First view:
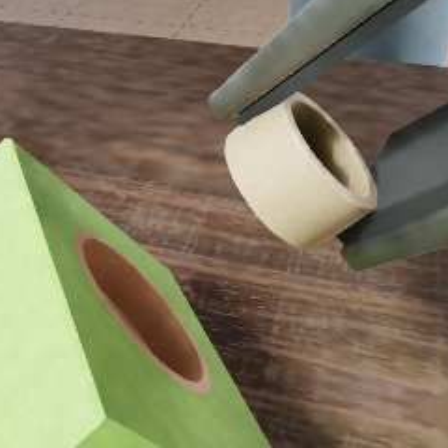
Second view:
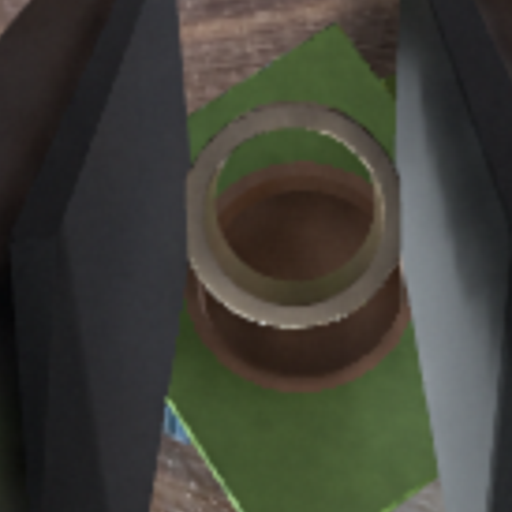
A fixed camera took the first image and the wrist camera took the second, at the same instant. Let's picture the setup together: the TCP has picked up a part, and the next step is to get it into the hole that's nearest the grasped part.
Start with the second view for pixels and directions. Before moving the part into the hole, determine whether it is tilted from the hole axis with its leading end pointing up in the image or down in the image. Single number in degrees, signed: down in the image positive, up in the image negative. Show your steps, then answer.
Leading end at (295, 202)
10 mm back along its center line: (293, 216)
If it were straight, that would be at (291, 171)
The difference has a component of 42.4 px down in the image
At about 10.44 px/mm, that's 42.4 / 10.44 = 4.1 mm
Its tail end leans asin(4.1 / 10) = 24° that way, so its leading end points up in the image
Answer: -24
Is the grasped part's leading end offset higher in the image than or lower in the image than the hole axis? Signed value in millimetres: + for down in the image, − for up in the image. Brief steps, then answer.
Leading end at (295, 202), hole at (300, 273)
Gap along the axis ≈ 25.4 mm
Pushed straight in, it lands at (302, 261)
Its miss has a component of 12.6 px up in the image
Scale that way ≈ 7.83 px/mm
Offset = 12.6 / 7.83 = 1.6 mm
Answer: -1.6
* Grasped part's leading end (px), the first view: (272, 189)
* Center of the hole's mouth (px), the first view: (143, 306)
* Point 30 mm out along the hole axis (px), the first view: (296, 168)
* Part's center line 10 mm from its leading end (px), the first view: (325, 150)
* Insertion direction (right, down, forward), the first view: [-0.74, 0.67, 0.02]
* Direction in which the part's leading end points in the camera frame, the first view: [-0.68, 0.60, 0.43]
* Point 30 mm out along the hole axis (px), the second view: (291, 204)
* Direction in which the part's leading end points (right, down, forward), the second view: [-0.02, -0.15, 0.99]
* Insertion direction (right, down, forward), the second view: [0.01, 0.26, 0.97]
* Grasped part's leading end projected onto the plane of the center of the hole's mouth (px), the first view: (145, 303)
